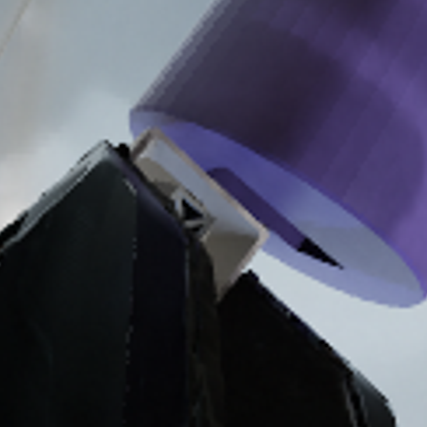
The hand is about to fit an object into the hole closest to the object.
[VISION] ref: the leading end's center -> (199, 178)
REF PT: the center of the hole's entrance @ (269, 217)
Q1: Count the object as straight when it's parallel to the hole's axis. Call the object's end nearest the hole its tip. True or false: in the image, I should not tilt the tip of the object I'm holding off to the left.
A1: False
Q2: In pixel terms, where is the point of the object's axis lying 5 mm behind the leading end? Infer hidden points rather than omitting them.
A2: (177, 207)
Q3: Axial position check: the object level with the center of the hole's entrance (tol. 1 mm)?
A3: Yes
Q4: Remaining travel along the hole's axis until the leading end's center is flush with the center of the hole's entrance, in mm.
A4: 0.6 mm
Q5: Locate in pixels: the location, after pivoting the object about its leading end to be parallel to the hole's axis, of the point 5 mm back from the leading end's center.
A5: (178, 207)
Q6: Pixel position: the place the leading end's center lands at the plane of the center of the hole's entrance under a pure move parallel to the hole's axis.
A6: (202, 174)
